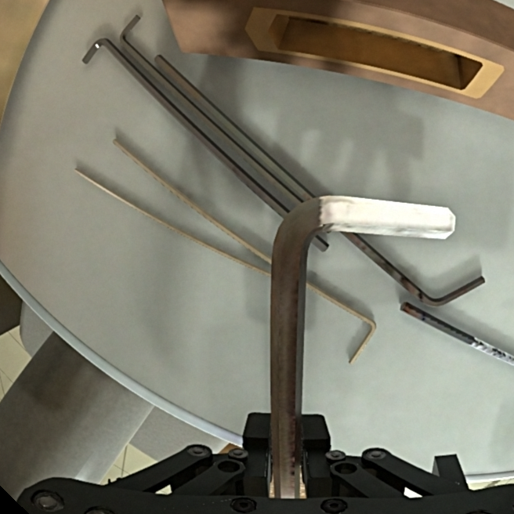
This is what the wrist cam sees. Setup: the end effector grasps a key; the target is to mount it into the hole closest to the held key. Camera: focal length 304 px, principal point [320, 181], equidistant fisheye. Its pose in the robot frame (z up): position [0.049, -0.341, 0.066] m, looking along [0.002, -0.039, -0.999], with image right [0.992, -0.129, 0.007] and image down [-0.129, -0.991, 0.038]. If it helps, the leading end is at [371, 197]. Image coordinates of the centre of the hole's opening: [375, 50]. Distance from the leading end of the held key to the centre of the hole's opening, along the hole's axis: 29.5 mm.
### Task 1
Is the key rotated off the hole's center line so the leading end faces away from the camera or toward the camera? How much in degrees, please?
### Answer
toward, 15°
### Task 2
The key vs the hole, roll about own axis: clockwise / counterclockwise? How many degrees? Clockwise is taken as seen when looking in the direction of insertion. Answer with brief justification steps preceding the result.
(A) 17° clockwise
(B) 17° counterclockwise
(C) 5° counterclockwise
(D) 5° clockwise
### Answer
Across its leading end, its midline runs from [313, 194] to [422, 200]
Matched to the hole, that would run from [312, 194] to [424, 199]
So it's rolled about 5° clockwise
Answer: D
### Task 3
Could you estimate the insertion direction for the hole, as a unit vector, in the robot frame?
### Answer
[0.29, 0.88, -0.38]
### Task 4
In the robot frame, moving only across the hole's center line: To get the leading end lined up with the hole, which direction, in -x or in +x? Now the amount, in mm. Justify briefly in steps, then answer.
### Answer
Move right ≈ -2.5 mm, along [0.96, -0.24, 0.17]
Move away from the camera ≈ -23.5 mm, along [0.06, -0.41, -0.91]
x: -2.5 × 0.96 + -23.5 × 0.06 = -3.8 mm
Answer: -x, 3.8 mm
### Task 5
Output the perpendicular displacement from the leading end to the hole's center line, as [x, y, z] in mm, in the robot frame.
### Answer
[-3.7, 10.3, 21.0]
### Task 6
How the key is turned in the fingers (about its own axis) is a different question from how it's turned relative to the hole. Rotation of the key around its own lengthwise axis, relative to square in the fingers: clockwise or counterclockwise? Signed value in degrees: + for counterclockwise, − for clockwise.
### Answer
-3
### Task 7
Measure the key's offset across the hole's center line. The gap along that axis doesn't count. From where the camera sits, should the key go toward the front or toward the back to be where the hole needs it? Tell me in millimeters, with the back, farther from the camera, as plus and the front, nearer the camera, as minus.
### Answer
-23.5 mm
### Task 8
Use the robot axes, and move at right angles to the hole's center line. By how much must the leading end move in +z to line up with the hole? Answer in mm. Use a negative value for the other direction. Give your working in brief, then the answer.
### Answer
Move right ≈ -2.5 mm, along [0.96, -0.24, 0.17]
Move away from the camera ≈ -23.5 mm, along [0.06, -0.41, -0.91]
z: -2.5 × 0.17 + -23.5 × -0.91 = 21.0 mm
Answer: 21.0
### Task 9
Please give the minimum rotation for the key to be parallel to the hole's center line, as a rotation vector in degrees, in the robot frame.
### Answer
[-14, 2, -7]
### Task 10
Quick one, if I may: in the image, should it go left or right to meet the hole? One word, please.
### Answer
left
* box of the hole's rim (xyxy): [267, 16, 482, 89]
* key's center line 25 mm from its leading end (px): [366, 290]
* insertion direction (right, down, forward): [0.17, -0.92, 0.35]
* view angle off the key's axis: 87°
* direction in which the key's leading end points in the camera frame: [0.05, -0.99, 0.10]
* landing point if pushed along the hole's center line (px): [380, 106]
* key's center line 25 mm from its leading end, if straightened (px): [357, 293]
